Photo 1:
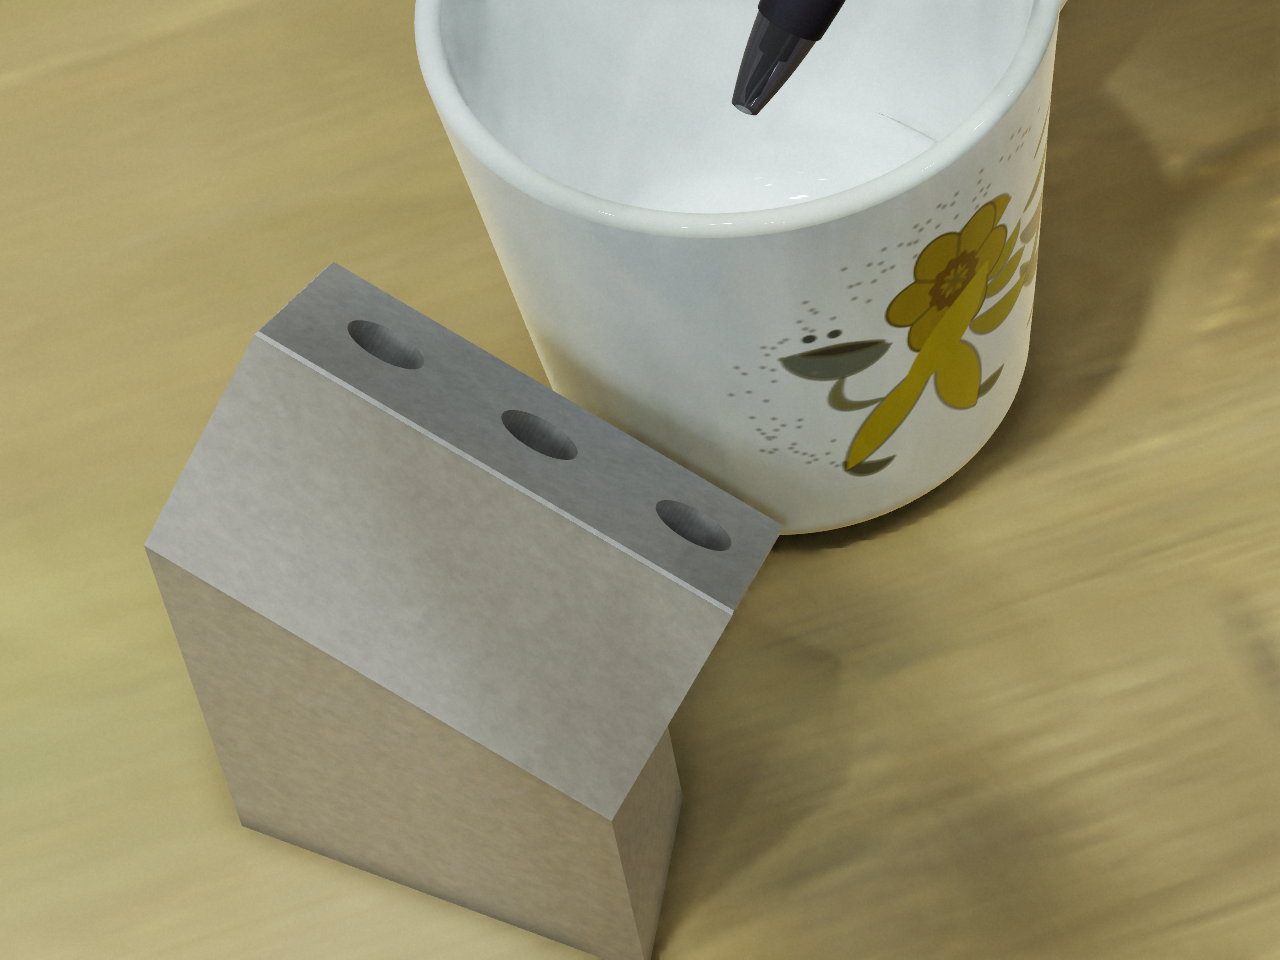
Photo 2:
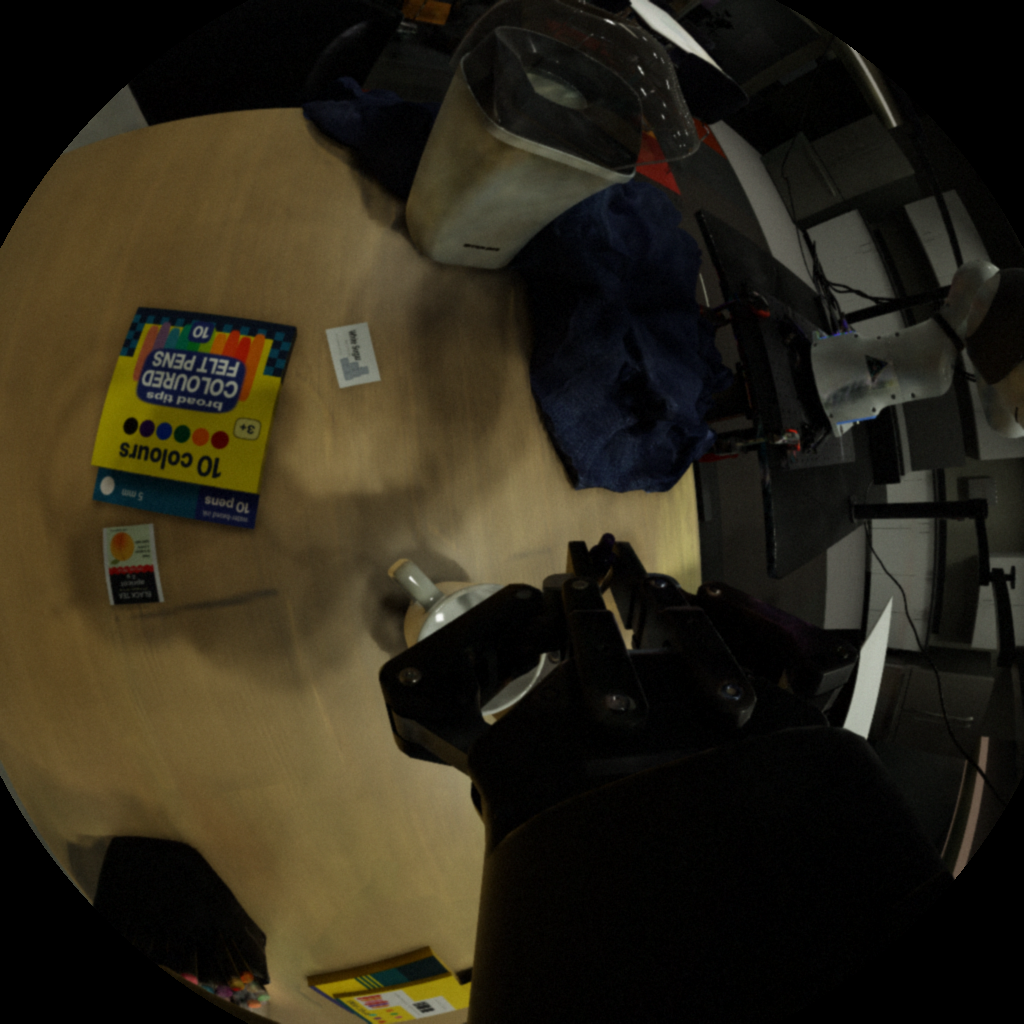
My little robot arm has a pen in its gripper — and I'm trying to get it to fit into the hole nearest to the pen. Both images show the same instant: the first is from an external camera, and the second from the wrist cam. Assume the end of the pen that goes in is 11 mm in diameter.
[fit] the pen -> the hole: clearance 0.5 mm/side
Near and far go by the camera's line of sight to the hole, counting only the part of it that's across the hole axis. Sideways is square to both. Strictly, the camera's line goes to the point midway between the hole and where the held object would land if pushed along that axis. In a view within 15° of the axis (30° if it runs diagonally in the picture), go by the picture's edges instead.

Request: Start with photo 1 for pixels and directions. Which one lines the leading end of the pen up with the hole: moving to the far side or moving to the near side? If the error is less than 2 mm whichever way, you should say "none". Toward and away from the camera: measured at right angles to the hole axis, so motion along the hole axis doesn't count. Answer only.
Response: near side

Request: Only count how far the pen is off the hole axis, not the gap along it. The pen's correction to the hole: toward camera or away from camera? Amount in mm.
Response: Toward camera, 2 mm.

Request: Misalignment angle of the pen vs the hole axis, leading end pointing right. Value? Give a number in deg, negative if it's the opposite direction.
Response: 1

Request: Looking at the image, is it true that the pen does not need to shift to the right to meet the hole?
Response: Yes
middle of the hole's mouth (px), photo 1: (539, 434)
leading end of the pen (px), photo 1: (743, 109)
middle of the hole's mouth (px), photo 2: (546, 684)
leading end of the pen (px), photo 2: (554, 658)
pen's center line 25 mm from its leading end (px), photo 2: (560, 646)
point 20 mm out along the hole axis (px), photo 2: (549, 677)
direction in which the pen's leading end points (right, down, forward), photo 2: [-0.06, 0.63, 0.78]
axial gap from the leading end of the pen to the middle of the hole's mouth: 55 mm
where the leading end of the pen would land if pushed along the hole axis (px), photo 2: (544, 680)
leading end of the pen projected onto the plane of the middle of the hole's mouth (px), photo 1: (559, 438)
